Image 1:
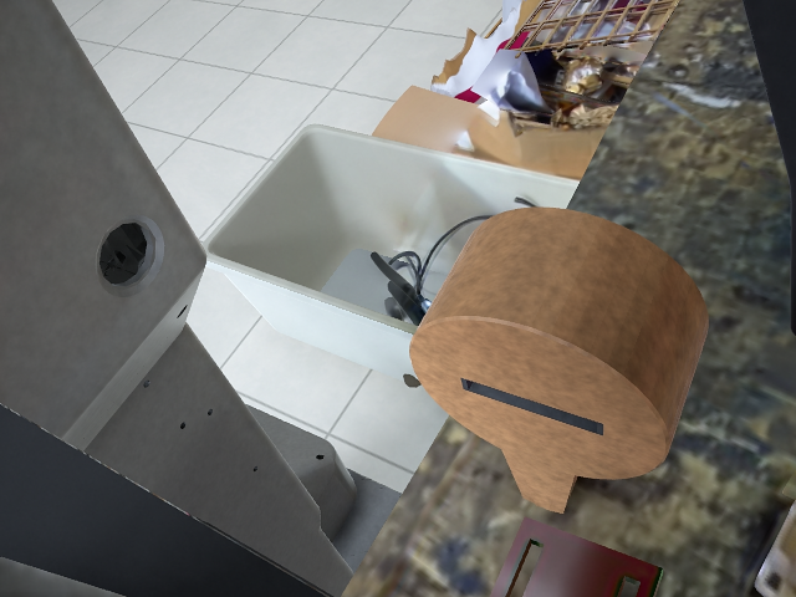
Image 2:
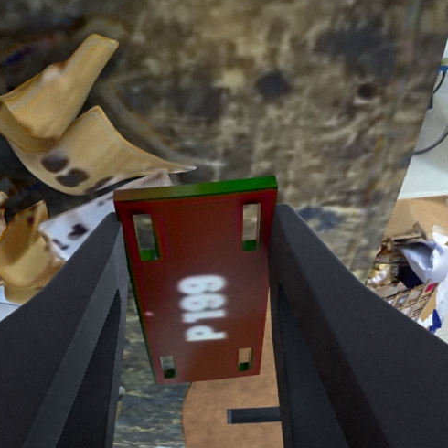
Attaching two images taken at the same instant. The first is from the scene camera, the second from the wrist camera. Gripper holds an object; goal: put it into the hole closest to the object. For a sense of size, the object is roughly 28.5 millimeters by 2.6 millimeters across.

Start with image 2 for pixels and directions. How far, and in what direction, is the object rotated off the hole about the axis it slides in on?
6 degrees counterclockwise
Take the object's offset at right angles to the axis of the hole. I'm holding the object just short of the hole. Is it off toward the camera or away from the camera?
It's off away from the camera.
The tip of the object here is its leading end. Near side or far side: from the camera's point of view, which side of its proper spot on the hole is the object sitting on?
Far side
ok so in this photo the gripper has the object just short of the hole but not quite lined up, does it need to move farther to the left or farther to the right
farther to the right
